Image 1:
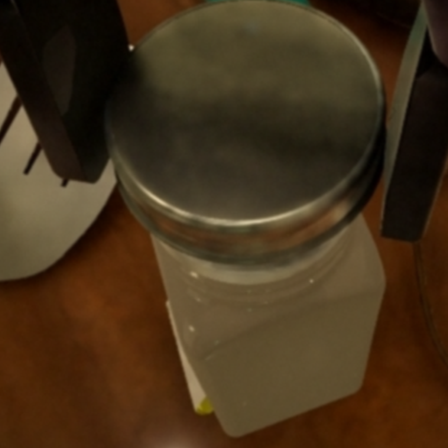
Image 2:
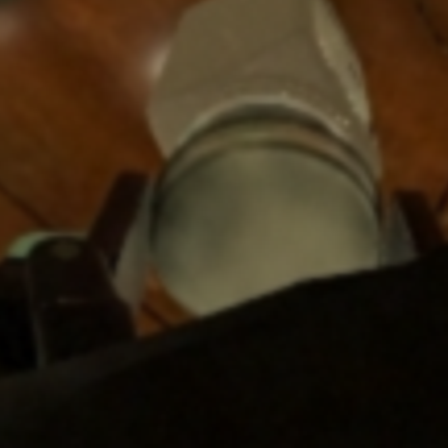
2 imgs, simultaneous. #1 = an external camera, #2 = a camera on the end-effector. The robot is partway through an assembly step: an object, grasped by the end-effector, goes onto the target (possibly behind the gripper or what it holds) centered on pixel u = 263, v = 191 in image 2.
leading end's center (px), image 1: [250, 138]
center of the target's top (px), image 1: [250, 169]
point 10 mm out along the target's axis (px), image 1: [247, 138]
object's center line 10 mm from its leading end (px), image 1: [245, 104]
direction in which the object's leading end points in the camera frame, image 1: [0.02, 0.50, 0.86]
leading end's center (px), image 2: [266, 217]
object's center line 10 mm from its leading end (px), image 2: [265, 244]
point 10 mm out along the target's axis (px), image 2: [263, 214]
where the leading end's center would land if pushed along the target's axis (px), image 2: [267, 193]
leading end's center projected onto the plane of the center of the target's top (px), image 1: [254, 171]
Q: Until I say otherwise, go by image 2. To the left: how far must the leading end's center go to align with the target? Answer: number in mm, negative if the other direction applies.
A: +1
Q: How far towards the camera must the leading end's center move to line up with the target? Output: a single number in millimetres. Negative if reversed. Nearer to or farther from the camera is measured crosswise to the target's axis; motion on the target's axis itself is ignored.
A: 0
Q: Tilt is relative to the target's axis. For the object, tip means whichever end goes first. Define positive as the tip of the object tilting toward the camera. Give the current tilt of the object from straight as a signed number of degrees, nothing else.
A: 2.4
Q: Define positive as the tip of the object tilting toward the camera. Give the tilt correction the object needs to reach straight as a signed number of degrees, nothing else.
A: -2.4
